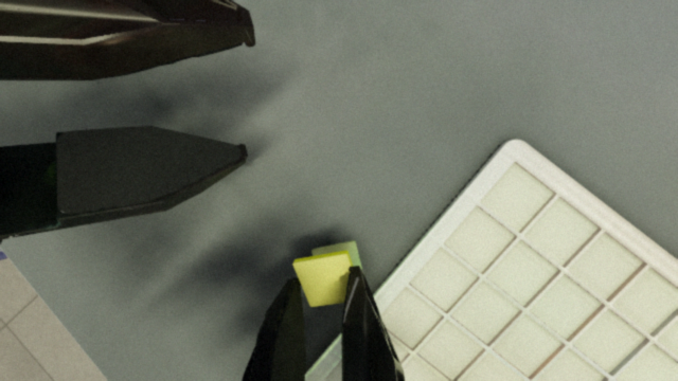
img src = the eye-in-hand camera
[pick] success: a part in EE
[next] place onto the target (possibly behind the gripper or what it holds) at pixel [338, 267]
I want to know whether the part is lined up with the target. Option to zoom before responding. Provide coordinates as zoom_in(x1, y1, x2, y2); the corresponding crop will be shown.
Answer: zoom_in(270, 170, 410, 310)
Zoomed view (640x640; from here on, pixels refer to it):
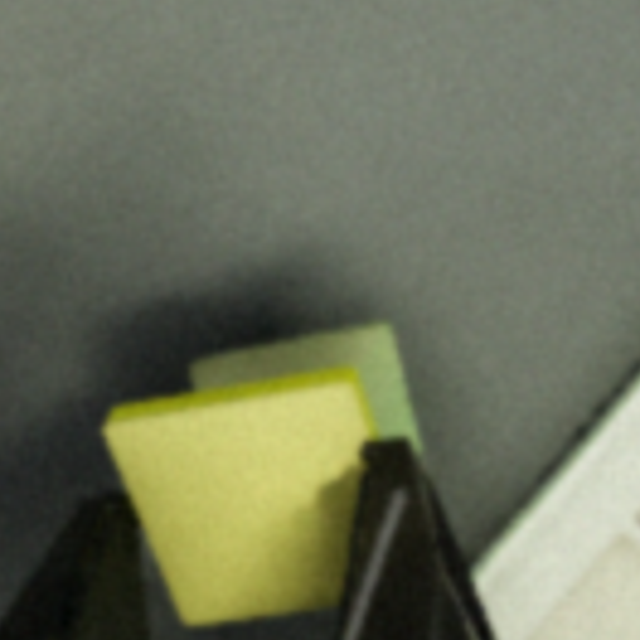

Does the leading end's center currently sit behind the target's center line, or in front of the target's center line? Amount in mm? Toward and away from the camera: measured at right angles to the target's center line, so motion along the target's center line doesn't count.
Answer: 6 mm in front

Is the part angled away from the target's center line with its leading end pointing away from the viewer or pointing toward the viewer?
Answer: Toward

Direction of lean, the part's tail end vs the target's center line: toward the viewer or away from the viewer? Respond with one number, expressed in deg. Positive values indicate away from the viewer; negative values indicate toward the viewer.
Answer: 17.3

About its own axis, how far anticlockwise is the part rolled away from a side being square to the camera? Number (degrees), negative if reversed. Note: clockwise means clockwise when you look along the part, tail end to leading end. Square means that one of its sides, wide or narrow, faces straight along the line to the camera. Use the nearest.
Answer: 29.4

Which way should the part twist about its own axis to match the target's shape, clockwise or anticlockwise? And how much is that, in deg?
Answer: 1.3° clockwise

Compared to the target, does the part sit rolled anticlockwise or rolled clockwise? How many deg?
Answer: 1.3° anticlockwise

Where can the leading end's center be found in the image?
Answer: (268, 491)

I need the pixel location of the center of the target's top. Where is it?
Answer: (311, 444)

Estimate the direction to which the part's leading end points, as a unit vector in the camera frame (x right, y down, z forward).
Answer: [0.14, -0.38, 0.91]

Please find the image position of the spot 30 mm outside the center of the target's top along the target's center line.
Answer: (284, 544)

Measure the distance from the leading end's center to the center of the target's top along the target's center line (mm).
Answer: 32

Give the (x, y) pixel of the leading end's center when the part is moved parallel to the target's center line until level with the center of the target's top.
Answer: (300, 394)
